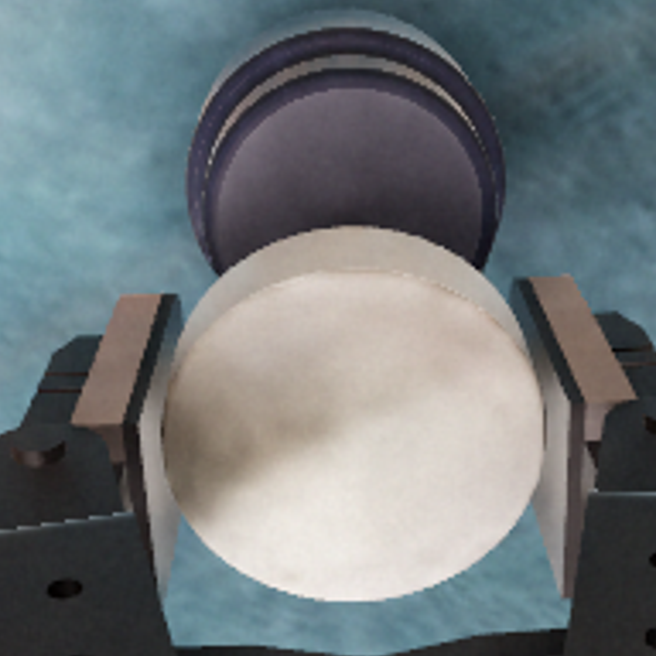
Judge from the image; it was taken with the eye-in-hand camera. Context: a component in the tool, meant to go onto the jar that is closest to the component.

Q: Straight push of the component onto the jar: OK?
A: No. Tilt the component's tail end 4° toward the viewer, pivoting on its leading end. Shift the component 2.4 mm to the right and 16.6 mm toward the viewer. Then slide it straight on.
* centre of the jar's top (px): (351, 218)
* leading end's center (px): (351, 392)
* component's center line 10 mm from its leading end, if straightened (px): (355, 432)
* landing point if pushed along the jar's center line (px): (347, 353)
